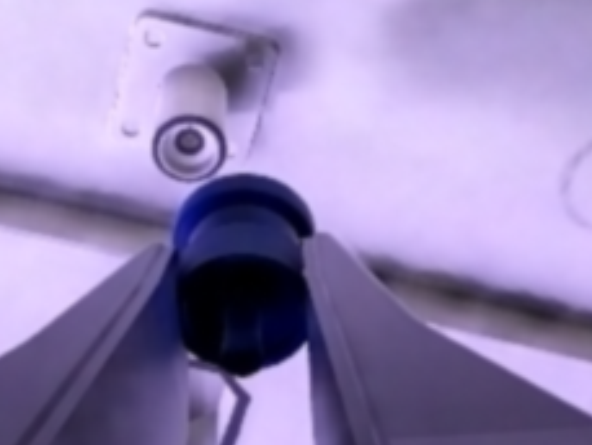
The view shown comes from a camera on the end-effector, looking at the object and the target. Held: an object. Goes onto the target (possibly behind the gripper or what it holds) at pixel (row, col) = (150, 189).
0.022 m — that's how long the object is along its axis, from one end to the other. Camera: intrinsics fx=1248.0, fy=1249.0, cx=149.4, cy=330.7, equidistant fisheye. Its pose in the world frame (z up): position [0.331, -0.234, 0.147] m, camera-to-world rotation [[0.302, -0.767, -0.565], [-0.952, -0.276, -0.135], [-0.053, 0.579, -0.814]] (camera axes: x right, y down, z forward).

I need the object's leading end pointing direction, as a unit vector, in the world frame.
[0.02, 0.00, -1.00]

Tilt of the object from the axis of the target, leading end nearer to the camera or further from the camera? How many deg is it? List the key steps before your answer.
Leading end at (244, 233)
20 mm back along its center line: (245, 352)
If it were straight, that would be at (246, 348)
The difference has a component of 3.6 px further from the camera
At about 9.06 px/mm, that's 3.6 / 9.06 = 0.4 mm
Its back end leans asin(0.4 / 20) = 1° that way, so its leading end points nearer to the camera
So: Nearer, 1°

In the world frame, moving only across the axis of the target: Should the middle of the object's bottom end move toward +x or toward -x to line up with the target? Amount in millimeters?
0.0 mm

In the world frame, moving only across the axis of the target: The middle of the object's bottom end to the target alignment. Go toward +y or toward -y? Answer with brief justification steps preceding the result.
Move to the right ≈ -6.1 mm, along [0.32, -0.95, 0.00]
Move further from the camera ≈ -2.0 mm, along [-0.95, -0.32, 0.00]
y: -6.1 × -0.95 + -2.0 × -0.32 = 6.4 mm
So: +y

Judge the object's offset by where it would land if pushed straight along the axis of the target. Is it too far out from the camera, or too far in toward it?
Too far out from the camera, 2.0 mm.

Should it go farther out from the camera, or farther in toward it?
Farther in toward the camera, 2.0 mm.

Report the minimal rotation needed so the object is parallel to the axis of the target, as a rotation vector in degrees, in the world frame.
[0, 1, 0]
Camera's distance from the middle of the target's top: 13.9 cm
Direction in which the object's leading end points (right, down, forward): [0.06, -0.59, 0.80]
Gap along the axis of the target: 14.3 mm
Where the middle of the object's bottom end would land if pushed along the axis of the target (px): (243, 167)
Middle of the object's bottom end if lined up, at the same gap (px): (185, 215)
